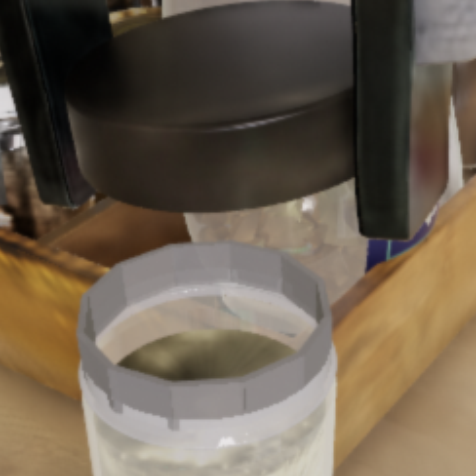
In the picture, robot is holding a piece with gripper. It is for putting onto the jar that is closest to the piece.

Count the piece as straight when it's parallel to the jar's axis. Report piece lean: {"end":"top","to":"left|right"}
{"end":"top","to":"left"}
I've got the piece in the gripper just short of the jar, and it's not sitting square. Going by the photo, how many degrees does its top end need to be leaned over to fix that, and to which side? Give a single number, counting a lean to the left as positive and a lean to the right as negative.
-4.2°
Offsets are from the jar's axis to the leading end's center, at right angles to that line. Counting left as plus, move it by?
8.0 mm
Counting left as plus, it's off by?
-8.0 mm
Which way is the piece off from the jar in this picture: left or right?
right
